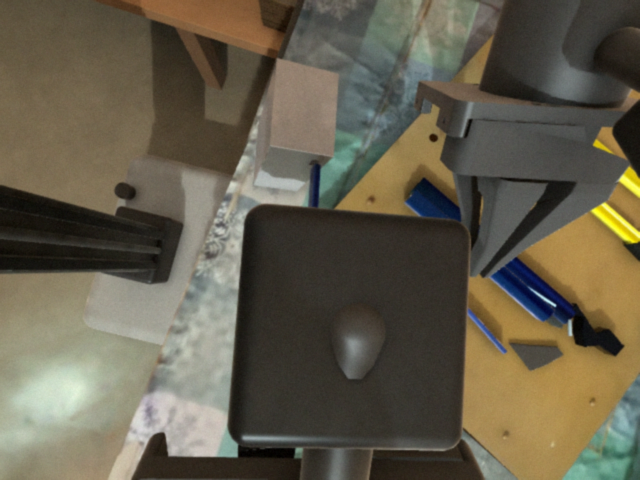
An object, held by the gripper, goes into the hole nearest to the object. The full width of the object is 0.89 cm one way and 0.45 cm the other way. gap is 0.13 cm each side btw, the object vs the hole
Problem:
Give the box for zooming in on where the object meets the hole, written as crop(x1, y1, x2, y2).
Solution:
crop(250, 140, 350, 240)
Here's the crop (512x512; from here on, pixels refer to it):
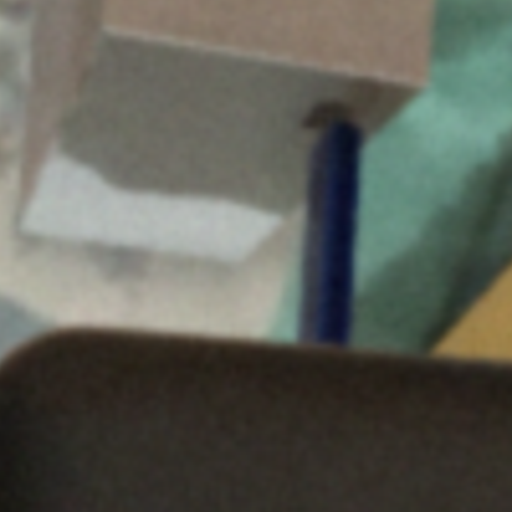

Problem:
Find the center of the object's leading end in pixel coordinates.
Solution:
(336, 136)

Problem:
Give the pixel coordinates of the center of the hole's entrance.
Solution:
(335, 117)

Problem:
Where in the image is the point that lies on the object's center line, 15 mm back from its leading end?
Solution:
(330, 240)

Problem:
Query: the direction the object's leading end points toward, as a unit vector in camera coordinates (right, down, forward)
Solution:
[0.05, -0.97, 0.25]

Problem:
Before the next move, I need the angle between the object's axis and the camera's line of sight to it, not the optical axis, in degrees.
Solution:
63

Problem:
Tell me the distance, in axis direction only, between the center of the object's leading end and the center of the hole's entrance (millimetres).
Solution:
1.9

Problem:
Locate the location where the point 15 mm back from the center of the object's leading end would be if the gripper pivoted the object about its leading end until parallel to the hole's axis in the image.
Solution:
(329, 246)

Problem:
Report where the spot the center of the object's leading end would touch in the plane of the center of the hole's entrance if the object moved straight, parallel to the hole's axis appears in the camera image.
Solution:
(337, 122)

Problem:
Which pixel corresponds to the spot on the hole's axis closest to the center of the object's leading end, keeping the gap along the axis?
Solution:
(334, 131)

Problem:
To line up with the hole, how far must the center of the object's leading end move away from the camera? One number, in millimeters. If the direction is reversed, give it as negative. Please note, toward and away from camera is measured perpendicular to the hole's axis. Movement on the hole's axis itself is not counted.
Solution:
-2.0

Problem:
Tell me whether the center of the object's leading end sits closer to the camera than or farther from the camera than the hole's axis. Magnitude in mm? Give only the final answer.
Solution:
2.0 mm farther

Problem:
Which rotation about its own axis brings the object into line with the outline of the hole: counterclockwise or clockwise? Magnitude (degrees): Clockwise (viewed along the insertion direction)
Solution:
Hard to tell from this view: probably between 12 deg clockwise and 24 deg counterclockwise. A closer look or another angle would help.

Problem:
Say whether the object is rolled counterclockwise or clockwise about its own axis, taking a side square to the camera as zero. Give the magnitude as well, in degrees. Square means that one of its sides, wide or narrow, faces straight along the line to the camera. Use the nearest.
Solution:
Hard to tell from this view: probably between 39 deg clockwise and 3 deg clockwise. A closer look or another angle would help.

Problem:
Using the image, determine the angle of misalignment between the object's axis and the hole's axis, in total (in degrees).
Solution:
9
